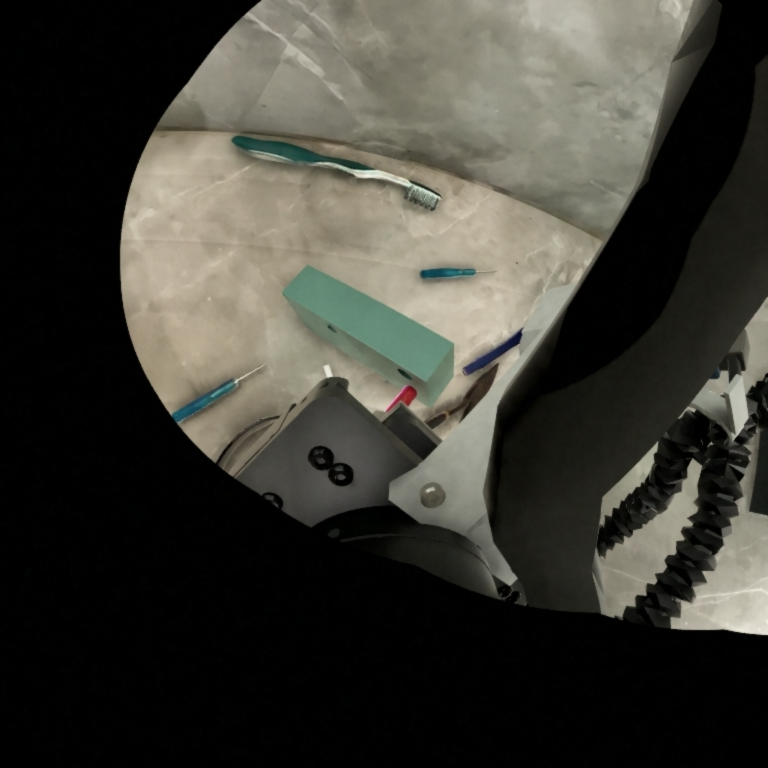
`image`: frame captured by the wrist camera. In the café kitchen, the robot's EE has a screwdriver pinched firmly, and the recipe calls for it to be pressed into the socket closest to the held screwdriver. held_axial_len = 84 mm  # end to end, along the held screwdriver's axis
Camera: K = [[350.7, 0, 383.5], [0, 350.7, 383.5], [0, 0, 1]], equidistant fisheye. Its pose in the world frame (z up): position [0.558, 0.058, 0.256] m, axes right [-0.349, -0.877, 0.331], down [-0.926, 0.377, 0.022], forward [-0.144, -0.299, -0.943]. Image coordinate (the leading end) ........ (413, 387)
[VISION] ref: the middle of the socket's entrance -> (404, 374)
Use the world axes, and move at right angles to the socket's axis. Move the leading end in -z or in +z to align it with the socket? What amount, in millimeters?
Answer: -z, 0.6 mm

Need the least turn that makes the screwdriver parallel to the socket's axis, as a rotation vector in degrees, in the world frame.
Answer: [4, 2, 1]

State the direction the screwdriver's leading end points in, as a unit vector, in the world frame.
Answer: [0.47, -0.88, 0.08]

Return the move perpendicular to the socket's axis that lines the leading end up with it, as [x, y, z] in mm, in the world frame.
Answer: [7.1, 3.9, -0.6]

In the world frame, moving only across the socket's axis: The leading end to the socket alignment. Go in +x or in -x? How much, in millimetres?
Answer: +x, 7.1 mm
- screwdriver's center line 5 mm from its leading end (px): (407, 394)
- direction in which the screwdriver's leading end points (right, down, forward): [0.63, -0.76, 0.12]
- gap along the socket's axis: 2.4 mm
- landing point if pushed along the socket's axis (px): (416, 384)
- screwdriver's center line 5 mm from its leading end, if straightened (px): (408, 395)
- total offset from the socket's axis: 8.1 mm
